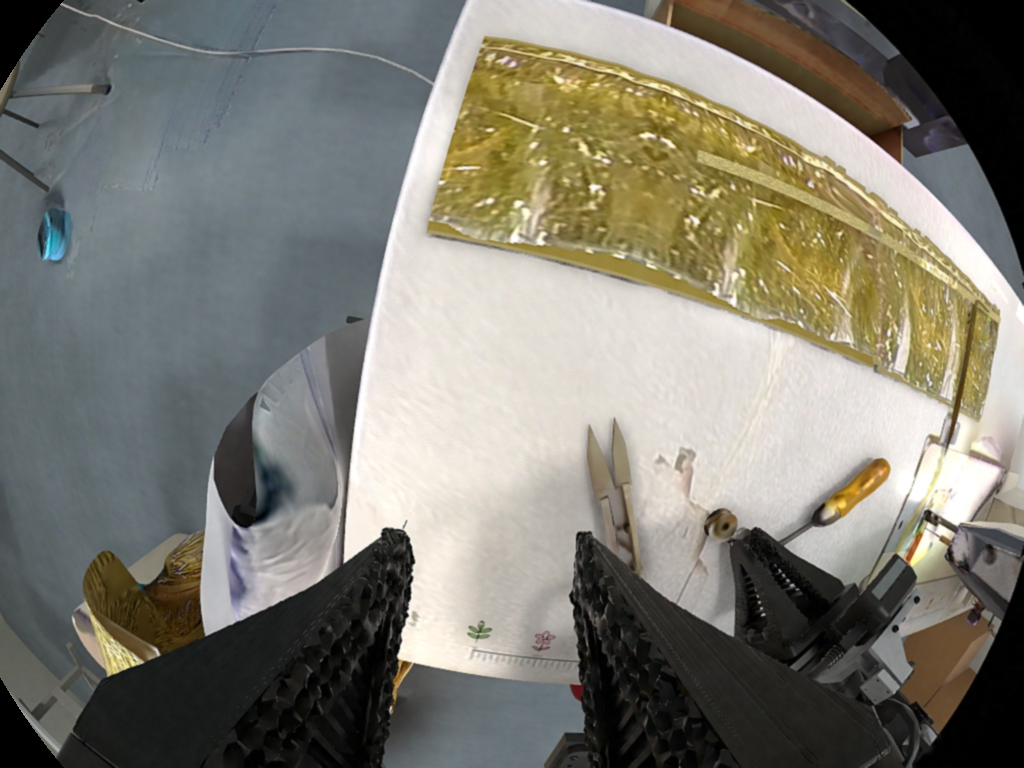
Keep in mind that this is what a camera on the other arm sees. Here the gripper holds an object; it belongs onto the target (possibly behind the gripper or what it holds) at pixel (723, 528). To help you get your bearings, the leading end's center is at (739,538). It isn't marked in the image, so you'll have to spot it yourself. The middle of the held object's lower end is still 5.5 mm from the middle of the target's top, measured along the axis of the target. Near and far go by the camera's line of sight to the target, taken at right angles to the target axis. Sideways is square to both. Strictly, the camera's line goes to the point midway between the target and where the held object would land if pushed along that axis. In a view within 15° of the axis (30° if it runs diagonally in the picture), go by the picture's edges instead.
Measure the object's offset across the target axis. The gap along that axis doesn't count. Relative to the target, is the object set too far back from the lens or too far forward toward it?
Too far back from the lens, 13.3 mm.
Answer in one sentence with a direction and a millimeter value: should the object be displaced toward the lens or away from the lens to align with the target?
It should be displaced 13.3 mm toward the lens.
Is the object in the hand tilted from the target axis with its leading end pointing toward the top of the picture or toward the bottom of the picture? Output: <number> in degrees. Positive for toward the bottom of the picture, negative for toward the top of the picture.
12
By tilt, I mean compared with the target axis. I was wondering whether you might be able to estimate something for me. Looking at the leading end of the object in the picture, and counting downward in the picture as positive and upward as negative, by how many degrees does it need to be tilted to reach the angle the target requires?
-12°
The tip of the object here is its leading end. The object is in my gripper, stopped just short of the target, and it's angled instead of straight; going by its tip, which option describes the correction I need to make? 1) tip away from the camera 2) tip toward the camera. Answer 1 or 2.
1
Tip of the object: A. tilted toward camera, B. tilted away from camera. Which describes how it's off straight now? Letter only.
A
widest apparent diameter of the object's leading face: 24 px
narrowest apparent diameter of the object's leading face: 14 px
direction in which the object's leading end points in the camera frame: [-0.24, -0.08, 0.97]
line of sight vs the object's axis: 53°
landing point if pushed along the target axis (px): (735,534)
